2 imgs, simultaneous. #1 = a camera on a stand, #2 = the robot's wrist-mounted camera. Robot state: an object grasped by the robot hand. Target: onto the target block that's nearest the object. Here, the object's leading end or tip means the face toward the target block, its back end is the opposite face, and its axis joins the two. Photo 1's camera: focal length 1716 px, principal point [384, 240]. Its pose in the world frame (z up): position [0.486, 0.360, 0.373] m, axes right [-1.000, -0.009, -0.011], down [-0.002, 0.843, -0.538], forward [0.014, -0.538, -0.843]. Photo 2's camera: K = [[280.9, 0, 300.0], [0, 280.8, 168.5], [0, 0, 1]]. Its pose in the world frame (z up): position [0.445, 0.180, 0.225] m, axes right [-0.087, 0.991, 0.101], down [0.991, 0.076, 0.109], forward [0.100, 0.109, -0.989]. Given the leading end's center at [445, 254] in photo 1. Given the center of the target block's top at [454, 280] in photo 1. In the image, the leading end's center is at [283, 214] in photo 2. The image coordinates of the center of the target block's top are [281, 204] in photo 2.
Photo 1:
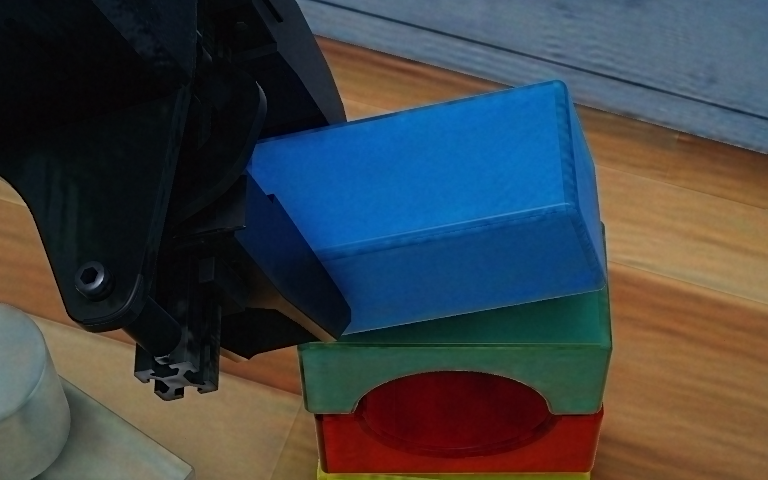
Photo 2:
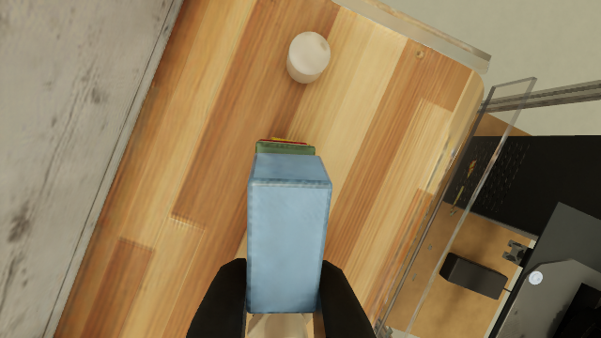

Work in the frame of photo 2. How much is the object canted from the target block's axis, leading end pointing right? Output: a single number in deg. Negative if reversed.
+1
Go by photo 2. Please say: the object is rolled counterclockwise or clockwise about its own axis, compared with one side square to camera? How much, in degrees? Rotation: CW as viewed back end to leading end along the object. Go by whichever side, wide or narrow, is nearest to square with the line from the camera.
5° clockwise
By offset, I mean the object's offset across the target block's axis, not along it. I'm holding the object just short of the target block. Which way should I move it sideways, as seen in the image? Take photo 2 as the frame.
Left.
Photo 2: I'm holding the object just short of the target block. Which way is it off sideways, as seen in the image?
Right.
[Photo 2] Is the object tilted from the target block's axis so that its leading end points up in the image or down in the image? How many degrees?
16° up
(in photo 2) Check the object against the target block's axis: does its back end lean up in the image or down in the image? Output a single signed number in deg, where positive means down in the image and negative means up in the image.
+16
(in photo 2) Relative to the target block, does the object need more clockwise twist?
Yes.
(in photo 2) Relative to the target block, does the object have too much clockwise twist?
No.
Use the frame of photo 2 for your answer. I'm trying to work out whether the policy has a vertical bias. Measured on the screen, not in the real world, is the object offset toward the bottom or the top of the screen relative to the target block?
Bottom
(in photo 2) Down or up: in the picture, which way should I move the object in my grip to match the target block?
up
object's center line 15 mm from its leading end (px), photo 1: [423, 213]
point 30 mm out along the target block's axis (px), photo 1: [457, 194]
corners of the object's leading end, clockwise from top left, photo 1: [296, 220], [595, 163], [609, 292], [295, 346]
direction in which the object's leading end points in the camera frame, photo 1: [0.29, 0.51, 0.81]
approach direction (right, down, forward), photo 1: [0.01, 0.54, 0.84]
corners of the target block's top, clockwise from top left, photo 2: [255, 141], [316, 147], [305, 263], [246, 261]
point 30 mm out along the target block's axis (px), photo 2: [284, 222]
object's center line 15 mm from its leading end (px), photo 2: [284, 233]
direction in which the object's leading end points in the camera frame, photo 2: [-0.08, -0.39, 0.92]
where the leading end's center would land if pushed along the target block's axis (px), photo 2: [282, 208]
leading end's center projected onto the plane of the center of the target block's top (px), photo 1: [444, 284]
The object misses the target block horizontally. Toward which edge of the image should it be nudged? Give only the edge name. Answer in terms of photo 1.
right
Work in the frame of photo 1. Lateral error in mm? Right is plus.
-1.8 mm
